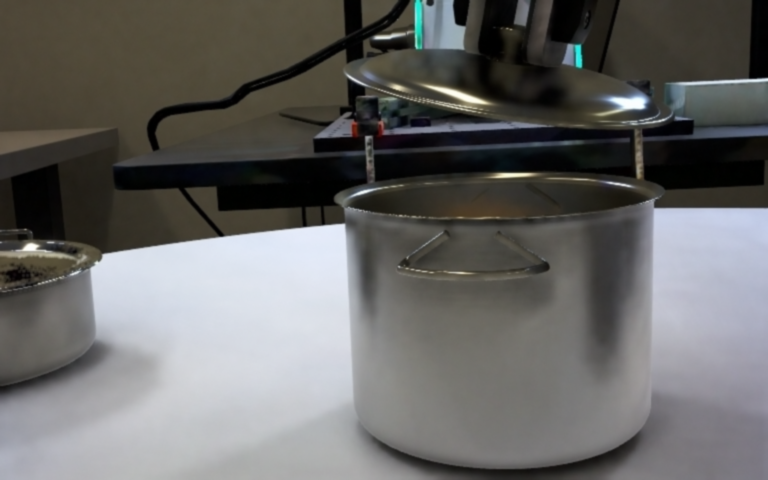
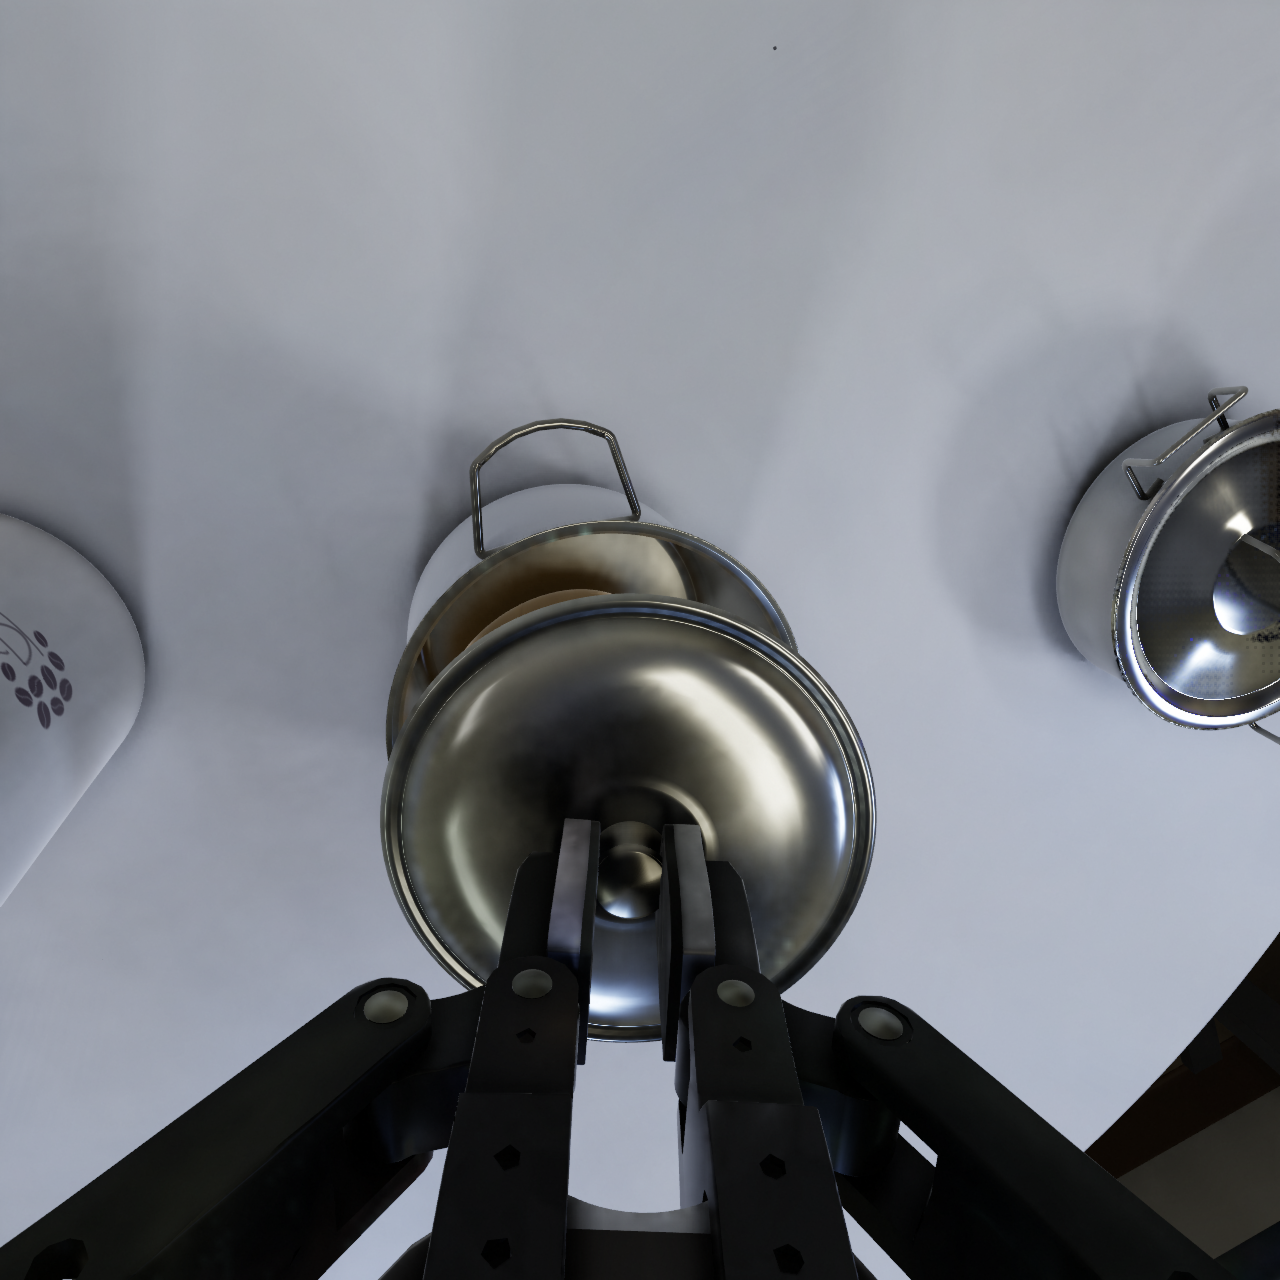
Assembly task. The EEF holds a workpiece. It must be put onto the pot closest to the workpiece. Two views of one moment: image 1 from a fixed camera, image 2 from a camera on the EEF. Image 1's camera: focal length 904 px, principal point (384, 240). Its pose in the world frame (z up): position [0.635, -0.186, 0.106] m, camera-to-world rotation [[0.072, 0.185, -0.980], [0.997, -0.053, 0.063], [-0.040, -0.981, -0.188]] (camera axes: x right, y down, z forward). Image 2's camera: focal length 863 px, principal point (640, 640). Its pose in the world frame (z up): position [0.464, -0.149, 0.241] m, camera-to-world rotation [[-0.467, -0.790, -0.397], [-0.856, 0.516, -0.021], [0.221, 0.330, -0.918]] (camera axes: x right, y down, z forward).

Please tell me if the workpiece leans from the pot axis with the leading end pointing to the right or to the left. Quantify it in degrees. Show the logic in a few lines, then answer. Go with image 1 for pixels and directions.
Leading end at (506, 89)
10 mm back along its center line: (511, 55)
If it were straight, that would be at (505, 55)
The difference has a component of 5.9 px to the right
At about 3.46 px/mm, that's 5.9 / 3.46 = 1.7 mm
Its back end leans asin(1.7 / 10) = 10° that way, so its leading end points to the left
Final answer: left, 10°
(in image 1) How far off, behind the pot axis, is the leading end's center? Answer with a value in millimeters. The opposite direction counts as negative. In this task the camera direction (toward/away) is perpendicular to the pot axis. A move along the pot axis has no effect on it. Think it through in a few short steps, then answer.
Image 1: leading end at (506, 89), pot at (495, 190)
Image 2: leading end at (629, 834), pot at (606, 729)
Let g be the gap along the axis, d the offset away from image 1's camera, and s the offset to the right in image 1
s ≈ 3.6 mm
In image 1 it looks 29.7 mm out along the axis: 0.99 g + 0.14 d = 29.7
In image 2 it looks 20.5 mm out along the axis: 0.46 g + 0.88 d - 0.05 s = 20.5
Solving: g = 28.8 mm, d = 8.4 mm
Final answer: +8.4
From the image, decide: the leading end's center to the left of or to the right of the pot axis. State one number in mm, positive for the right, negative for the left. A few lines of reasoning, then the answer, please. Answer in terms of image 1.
Leading end at (506, 89), pot at (495, 190)
Gap along the axis ≈ 28.8 mm
Pushed straight on, it lands at (507, 186)
Its miss has a component of 12.1 px to the right
Scale that way ≈ 3.4 px/mm
Offset = 12.1 / 3.4 = 3.6 mm
Final answer: +3.6
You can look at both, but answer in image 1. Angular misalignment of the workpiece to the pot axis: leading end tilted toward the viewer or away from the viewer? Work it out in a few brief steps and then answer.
If it were straight, the workpiece would be seen about 88° from end-on
It's seen about 81° from end-on
Its back end leans 88 - 81 = 7° toward the viewer, so its leading end points away from the viewer
Final answer: away
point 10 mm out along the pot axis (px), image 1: (495, 156)
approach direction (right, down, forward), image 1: [0.04, 0.98, 0.19]
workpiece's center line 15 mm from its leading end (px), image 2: (630, 875)
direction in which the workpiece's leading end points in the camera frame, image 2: [-0.02, -0.27, 0.96]
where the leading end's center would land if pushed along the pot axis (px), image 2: (602, 766)
